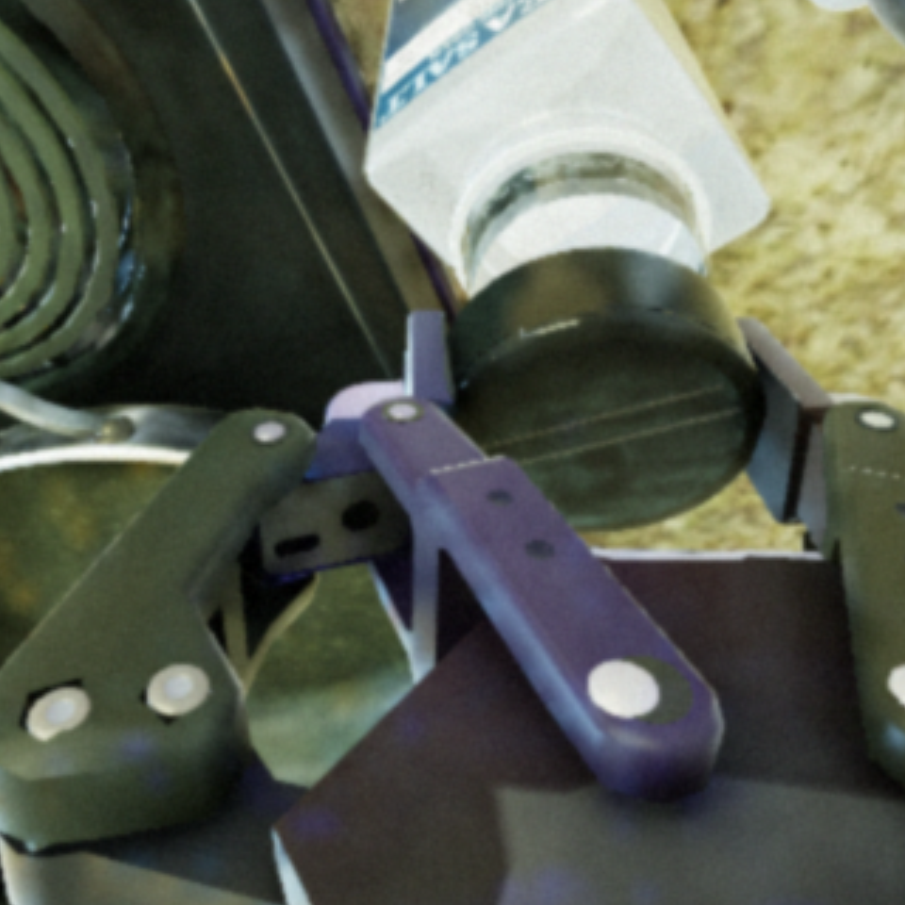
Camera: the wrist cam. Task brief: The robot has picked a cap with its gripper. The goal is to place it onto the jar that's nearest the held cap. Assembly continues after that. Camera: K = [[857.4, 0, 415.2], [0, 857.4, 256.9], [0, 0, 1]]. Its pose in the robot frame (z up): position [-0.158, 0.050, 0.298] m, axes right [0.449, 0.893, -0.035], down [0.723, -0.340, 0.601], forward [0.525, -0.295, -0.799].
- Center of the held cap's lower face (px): [587, 361]
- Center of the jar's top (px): [588, 289]
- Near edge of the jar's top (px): [570, 189]
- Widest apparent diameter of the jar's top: 246 px
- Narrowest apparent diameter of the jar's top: 186 px
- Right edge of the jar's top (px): [713, 267]
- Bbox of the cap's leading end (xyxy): [442, 244, 736, 456]
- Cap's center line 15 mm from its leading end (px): [599, 421]
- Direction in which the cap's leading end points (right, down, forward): [0.02, -0.61, 0.80]
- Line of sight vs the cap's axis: 45.0°
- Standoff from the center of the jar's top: 18 mm
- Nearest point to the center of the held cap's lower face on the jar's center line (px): [600, 349]
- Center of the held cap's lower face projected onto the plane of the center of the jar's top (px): [576, 300]
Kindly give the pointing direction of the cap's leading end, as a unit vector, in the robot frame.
[-0.01, -0.01, -1.00]
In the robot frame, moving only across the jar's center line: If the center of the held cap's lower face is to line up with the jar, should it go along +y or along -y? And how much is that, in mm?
+y, 3 mm
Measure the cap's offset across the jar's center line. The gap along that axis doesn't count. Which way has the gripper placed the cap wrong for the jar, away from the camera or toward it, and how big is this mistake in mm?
Away from the camera, 2 mm.
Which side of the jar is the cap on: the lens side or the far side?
the far side
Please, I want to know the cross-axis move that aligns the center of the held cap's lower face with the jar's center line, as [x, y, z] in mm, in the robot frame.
[-1.7, 3.2, 0.0]
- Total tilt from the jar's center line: 1.0°
